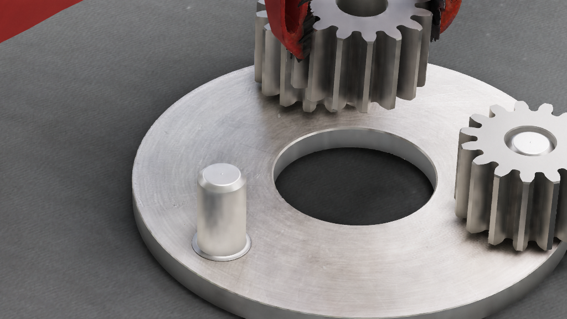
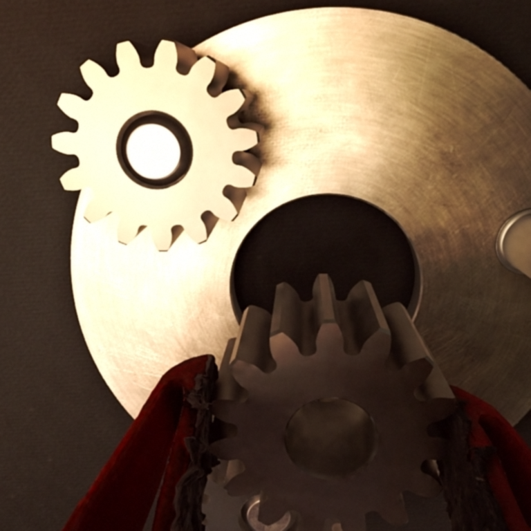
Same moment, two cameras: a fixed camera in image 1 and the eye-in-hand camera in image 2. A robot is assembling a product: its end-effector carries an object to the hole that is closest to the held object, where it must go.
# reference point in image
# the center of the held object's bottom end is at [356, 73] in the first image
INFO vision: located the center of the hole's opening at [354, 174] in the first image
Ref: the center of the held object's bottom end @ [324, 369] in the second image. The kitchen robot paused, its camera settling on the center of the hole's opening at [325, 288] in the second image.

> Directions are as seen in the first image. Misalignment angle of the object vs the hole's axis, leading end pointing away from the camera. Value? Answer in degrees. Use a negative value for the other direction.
1
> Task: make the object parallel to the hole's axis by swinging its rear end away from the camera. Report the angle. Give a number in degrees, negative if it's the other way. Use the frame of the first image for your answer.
1
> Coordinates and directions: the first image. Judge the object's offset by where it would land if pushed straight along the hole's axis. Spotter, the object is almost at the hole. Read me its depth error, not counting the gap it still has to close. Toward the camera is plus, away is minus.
-6.2 mm
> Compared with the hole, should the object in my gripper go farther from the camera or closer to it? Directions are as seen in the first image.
It should go closer to the camera.
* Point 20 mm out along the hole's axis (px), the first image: [357, 121]
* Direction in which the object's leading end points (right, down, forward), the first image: [-0.05, 0.80, 0.59]
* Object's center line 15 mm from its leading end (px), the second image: [328, 406]
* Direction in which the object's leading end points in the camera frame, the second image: [0.06, -0.28, 0.96]
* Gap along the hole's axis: 33.5 mm
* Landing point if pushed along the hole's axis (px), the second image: [316, 309]
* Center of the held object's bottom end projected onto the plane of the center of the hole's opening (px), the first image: [351, 162]
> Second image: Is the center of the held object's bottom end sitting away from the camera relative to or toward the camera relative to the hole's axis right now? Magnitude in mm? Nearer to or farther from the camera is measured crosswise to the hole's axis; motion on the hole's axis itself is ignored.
Away, 5.5 mm
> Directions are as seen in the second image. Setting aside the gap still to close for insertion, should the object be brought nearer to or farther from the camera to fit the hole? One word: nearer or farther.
nearer
